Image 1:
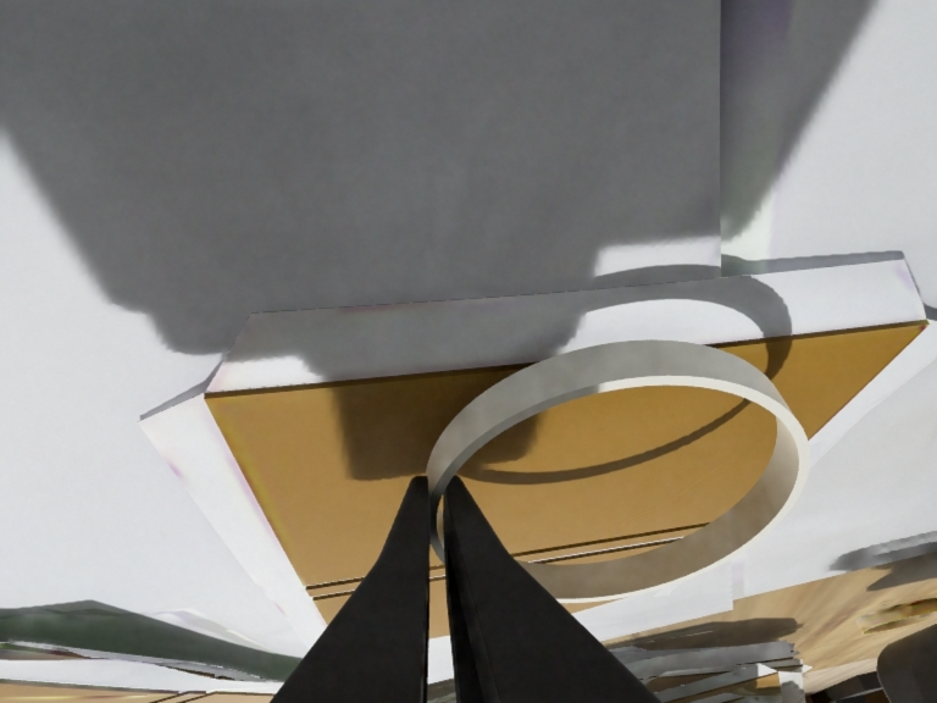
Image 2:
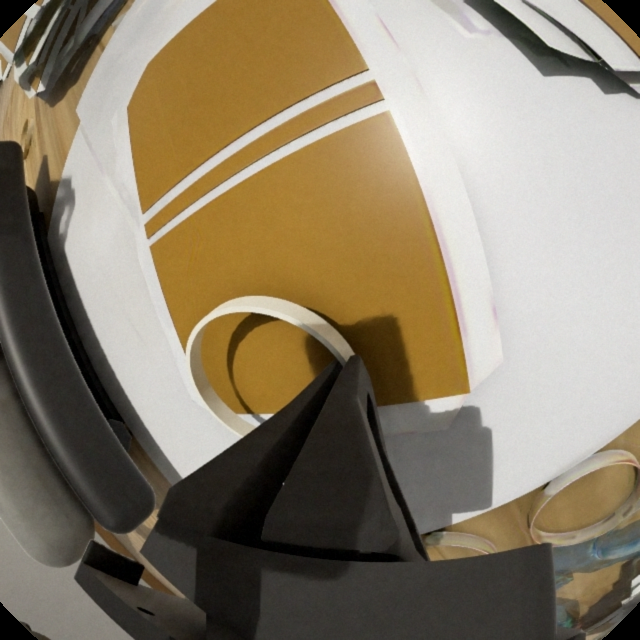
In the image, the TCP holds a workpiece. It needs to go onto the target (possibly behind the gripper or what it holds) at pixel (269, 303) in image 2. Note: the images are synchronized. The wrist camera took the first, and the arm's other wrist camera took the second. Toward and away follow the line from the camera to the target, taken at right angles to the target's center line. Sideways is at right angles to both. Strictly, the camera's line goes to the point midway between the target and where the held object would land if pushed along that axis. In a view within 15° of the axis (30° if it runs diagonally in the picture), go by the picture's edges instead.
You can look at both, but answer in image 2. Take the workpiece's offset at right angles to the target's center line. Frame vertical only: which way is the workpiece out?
Toward the bottom
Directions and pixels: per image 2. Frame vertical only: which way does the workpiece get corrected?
Toward the top
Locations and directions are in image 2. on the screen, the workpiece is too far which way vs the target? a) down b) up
a
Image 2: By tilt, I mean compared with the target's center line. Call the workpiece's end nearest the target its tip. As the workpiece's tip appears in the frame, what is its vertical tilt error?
Tip tilted up
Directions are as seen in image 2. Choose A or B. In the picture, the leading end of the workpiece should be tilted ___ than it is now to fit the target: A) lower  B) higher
A
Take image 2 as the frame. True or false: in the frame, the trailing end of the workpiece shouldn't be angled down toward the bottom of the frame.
True
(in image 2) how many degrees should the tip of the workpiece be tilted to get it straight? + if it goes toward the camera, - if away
+2°
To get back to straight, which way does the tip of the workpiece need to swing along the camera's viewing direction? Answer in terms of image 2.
Toward the camera
